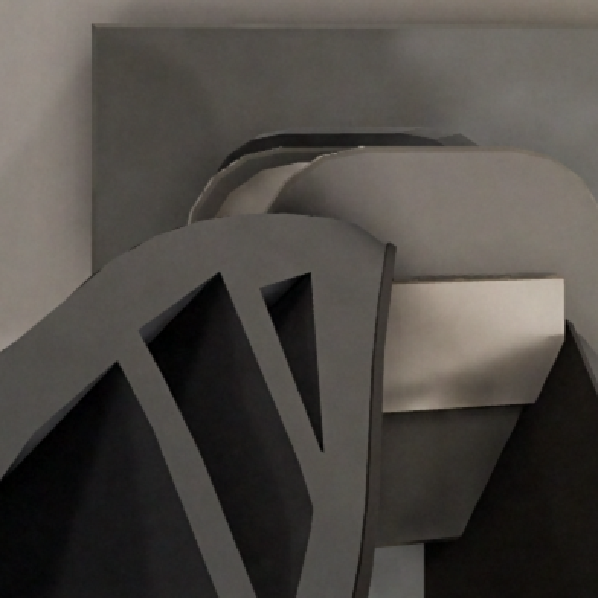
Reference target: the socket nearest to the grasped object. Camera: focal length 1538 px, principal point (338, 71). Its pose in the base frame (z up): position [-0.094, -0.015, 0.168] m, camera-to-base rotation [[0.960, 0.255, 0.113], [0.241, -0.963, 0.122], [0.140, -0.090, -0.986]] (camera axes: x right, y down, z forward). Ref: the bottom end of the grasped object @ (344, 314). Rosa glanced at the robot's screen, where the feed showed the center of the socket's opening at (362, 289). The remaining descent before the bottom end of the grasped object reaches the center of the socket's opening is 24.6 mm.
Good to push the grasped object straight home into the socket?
Not yet. Tilt the grasped object's tail end 11 deg left and 2 deg up in the image, pivoting on its leading end. Shift the grasped object 5.4 mm right. Then push it straight in.

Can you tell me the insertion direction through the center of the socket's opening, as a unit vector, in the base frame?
[0.00, 0.00, -1.00]

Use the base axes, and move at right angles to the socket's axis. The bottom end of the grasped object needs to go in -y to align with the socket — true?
no

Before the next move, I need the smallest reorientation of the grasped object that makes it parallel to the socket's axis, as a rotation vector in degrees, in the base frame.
[1, -12, 0]

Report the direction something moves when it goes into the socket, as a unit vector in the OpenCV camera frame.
[-0.14, 0.09, 0.99]

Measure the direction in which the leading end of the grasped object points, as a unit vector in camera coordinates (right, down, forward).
[-0.33, 0.05, 0.94]

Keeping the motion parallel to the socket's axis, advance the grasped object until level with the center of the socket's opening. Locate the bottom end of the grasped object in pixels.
(307, 297)

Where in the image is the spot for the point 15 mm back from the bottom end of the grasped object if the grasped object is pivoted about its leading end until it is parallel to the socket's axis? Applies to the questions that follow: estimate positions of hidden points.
(374, 328)
